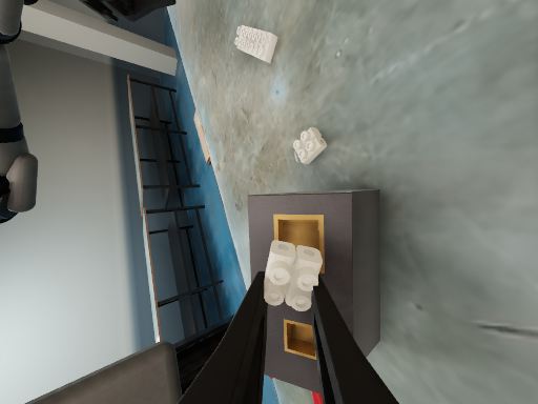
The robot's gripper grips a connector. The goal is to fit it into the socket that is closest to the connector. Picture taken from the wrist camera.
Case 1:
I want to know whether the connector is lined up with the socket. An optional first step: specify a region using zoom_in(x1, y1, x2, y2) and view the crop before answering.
zoom_in(210, 190, 360, 340)
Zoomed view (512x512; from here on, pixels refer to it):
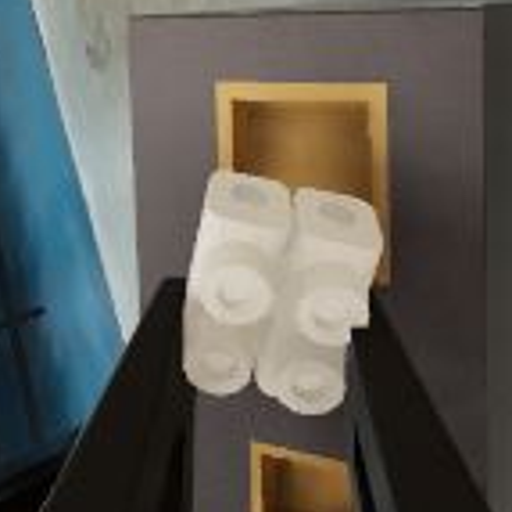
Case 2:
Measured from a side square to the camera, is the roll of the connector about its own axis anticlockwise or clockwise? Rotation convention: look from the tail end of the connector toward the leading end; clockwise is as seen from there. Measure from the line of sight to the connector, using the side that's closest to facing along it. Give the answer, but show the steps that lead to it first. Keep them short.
Across its leading end, its midline runs from (197, 243) to (346, 275)
Square to the camera, that would run from (195, 258) to (348, 260)
So it's rolled about 14° clockwise
Final answer: Clockwise
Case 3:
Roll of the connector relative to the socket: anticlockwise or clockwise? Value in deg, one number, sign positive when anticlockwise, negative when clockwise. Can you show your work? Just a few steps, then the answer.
Across its leading end, its midline runs from (197, 243) to (346, 275)
Matched to the socket, that would run from (196, 261) to (348, 258)
So it's rolled about 16° clockwise
Final answer: -16
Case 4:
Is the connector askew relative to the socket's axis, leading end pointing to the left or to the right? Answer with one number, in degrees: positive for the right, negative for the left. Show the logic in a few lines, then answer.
Leading end at (271, 259)
10 mm back along its center line: (272, 313)
If it were straight, that would be at (250, 292)
The difference has a component of 21.5 px to the right
At about 8.25 px/mm, that's 21.5 / 8.25 = 2.6 mm
Its tail end leans asin(2.6 / 10) = 15° that way, so its leading end points to the left
Final answer: -15
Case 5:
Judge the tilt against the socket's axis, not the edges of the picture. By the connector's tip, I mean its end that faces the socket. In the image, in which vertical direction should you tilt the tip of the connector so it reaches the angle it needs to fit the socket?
Down
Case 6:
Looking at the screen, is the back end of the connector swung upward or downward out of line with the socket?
downward
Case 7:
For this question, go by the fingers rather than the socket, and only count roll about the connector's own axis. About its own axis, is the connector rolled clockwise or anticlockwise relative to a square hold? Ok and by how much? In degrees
Clockwise, 15 degrees
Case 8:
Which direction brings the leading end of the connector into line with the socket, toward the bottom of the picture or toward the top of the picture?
Up
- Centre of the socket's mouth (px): (299, 179)
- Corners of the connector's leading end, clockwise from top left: (213, 167), (370, 200), (324, 344), (182, 313)
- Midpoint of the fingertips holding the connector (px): (264, 301)
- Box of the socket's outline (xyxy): [230, 98, 372, 264]
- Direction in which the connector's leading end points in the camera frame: [0.09, -0.31, 0.94]
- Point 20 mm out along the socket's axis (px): (266, 222)
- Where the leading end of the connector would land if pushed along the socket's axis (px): (297, 219)
